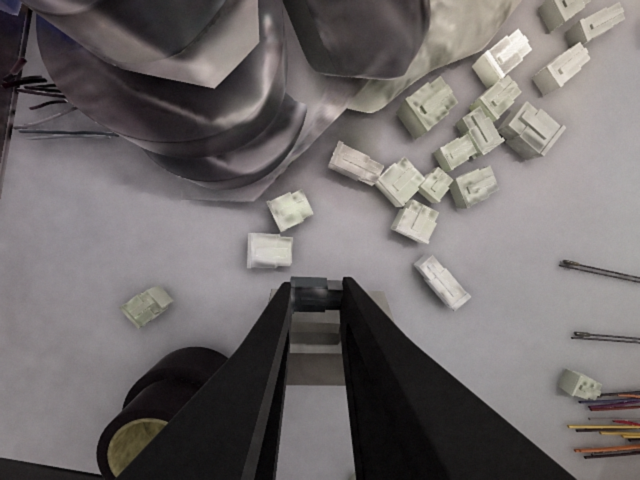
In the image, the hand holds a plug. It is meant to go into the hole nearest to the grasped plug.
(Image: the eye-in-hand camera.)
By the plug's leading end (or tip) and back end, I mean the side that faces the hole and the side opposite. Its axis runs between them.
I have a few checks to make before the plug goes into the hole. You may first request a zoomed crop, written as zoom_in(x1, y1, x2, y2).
zoom_in(260, 260, 370, 370)
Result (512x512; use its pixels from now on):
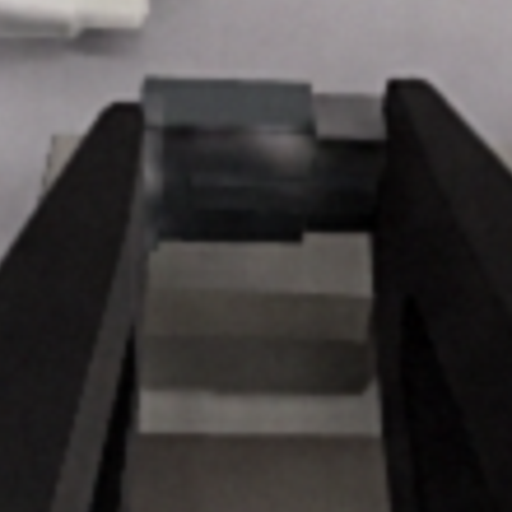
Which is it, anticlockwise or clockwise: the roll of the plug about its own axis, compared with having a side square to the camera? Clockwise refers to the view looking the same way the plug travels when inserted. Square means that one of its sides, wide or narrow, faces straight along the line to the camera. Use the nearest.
Anticlockwise
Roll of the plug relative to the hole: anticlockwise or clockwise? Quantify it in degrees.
Anticlockwise, 1°
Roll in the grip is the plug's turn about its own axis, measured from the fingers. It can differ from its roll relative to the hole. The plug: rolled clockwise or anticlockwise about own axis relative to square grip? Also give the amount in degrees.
0°
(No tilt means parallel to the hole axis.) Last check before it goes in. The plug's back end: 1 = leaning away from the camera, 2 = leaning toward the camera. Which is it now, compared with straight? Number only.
1
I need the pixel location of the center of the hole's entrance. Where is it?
(253, 339)
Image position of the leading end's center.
(259, 223)
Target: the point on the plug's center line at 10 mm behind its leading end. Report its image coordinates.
(267, 126)
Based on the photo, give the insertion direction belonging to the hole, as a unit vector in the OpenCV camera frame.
[-0.05, 0.82, 0.57]
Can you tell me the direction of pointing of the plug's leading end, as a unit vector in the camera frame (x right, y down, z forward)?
[-0.08, 0.88, 0.47]
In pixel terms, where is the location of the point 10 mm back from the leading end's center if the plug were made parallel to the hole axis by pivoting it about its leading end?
(264, 137)
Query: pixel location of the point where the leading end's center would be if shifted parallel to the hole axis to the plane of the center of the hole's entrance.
(252, 335)
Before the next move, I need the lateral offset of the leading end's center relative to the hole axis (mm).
0.4 mm
